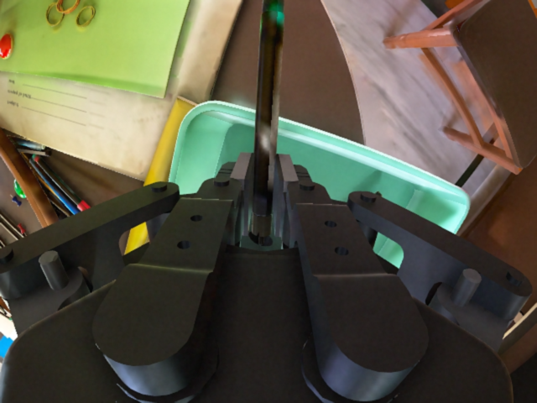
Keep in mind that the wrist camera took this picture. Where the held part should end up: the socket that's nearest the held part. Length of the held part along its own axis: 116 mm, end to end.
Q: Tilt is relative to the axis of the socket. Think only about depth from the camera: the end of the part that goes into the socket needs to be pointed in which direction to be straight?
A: Away from the camera
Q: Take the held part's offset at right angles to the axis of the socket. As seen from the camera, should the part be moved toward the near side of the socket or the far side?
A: far
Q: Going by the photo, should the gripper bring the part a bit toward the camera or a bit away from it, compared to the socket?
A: A bit away from the camera, 7 mm.
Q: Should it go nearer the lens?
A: No
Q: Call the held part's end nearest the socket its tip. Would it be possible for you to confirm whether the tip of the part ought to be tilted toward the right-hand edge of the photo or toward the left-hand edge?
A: It ought to be tilted toward the left-hand edge.
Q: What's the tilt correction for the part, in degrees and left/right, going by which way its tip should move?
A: 16° left
